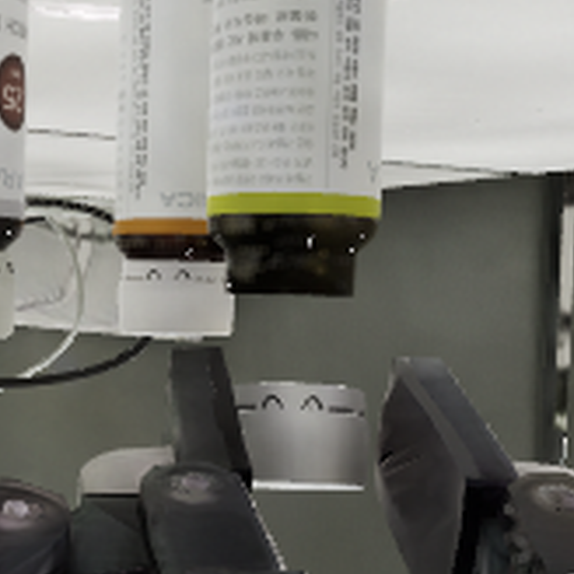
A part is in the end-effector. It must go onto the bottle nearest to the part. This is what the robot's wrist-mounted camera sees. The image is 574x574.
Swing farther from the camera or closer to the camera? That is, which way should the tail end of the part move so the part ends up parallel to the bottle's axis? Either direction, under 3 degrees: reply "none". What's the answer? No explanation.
Farther
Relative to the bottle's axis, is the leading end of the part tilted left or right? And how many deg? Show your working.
Leading end at (290, 390)
10 mm back along its center line: (289, 461)
If it were straight, that would be at (288, 460)
The difference has a component of 1.1 px right
At about 7.14 px/mm, that's 1.1 / 7.14 = 0.2 mm
Its tail end leans asin(0.2 / 10) = 1° that way, so its leading end points left
Final answer: Left, 1 degree
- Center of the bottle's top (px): (289, 295)
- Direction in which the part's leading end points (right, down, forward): [0.04, -0.99, 0.14]
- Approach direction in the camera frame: [0.03, -1.00, -0.04]
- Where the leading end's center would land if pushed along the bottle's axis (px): (293, 295)
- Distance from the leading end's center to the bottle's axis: 0.6 mm
